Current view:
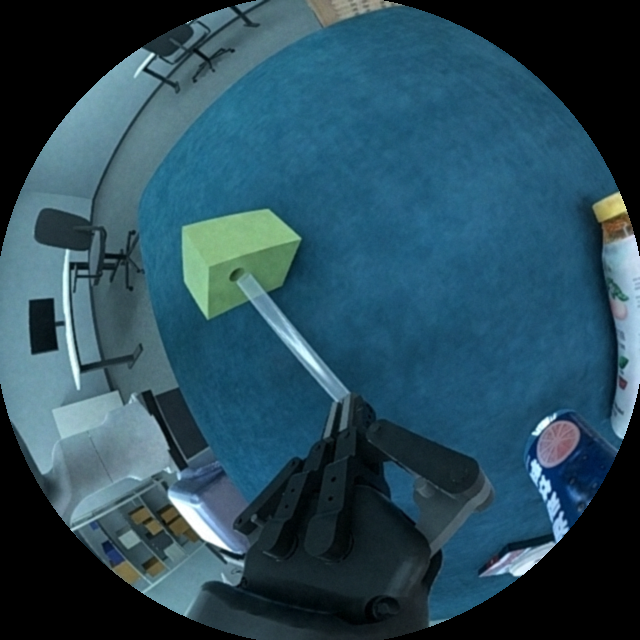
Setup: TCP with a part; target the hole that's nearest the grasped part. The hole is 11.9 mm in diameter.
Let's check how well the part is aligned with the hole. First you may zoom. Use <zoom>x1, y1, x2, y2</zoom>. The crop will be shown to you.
<zoom>190, 220, 290, 320</zoom>
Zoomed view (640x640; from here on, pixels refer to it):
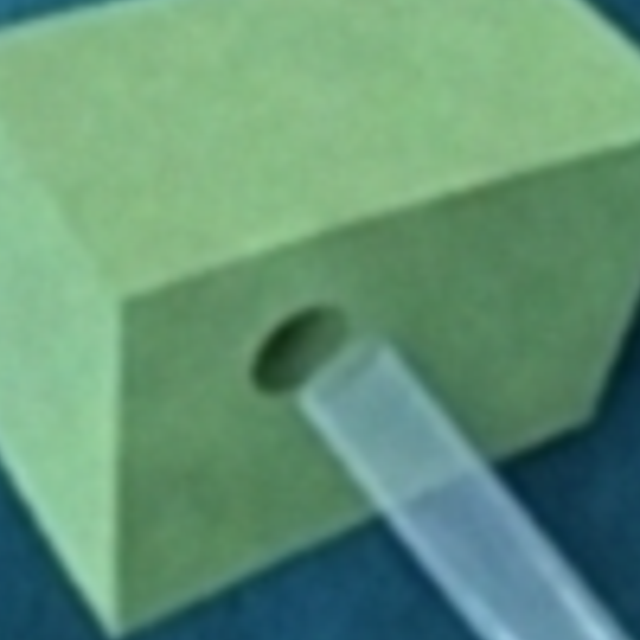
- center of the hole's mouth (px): [300, 350]
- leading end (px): [342, 371]
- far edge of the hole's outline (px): [320, 374]
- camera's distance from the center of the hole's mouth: 15.0 cm
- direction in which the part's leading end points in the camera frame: [-0.64, -0.77, -0.03]
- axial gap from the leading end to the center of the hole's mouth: 3.1 mm
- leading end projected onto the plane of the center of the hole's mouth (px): [326, 351]
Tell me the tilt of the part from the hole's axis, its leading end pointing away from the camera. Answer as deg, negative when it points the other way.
-14
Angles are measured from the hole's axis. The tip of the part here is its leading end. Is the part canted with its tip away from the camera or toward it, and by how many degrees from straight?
Tip toward the camera, 14°
